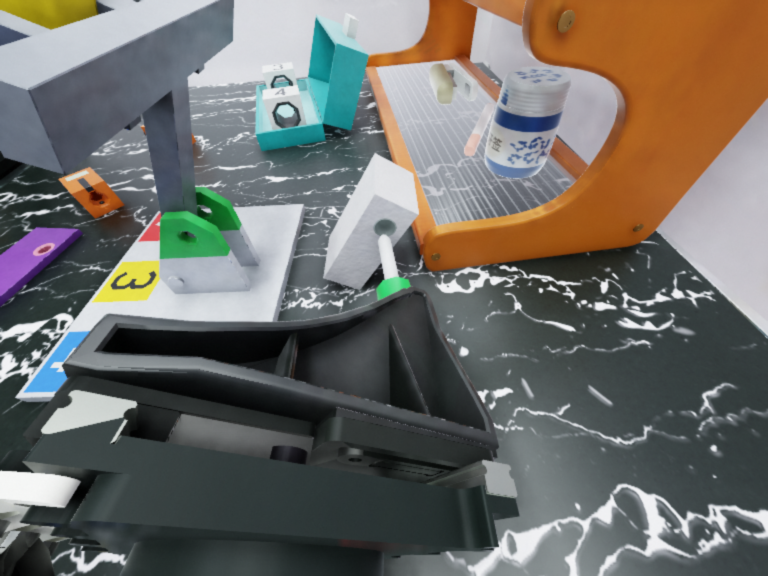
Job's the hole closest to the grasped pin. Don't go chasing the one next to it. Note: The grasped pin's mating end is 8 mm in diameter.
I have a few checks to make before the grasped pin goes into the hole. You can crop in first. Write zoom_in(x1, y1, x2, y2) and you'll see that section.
zoom_in(340, 180, 440, 280)
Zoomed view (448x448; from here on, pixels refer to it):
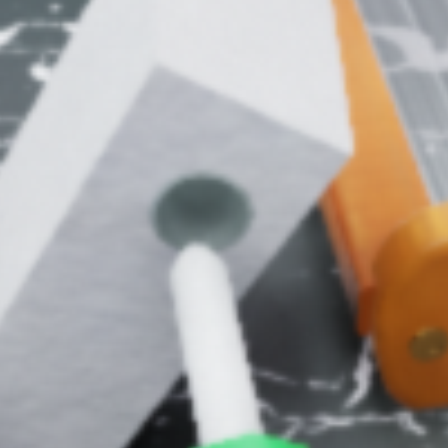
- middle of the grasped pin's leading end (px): (194, 255)
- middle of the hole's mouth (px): (201, 214)
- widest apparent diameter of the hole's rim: 91 px
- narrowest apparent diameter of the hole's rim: 72 px
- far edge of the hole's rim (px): (202, 249)
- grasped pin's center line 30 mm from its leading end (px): (225, 409)
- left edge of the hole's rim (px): (155, 215)
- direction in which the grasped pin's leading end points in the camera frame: [-0.13, -0.76, 0.63]
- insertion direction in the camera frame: [-0.02, -0.77, 0.64]
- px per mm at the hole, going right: 7.1
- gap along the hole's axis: 3.6 mm
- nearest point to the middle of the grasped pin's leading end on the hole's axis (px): (202, 231)
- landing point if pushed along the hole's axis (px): (194, 238)
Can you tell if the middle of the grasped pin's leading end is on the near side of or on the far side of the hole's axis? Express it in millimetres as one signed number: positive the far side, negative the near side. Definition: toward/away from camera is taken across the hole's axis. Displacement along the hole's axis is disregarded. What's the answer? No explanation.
4.4
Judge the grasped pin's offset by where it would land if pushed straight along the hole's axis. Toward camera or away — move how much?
4.4 mm toward the camera.
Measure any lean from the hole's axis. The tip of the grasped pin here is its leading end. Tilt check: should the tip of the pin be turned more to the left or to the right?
right
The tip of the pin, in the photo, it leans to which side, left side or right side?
left
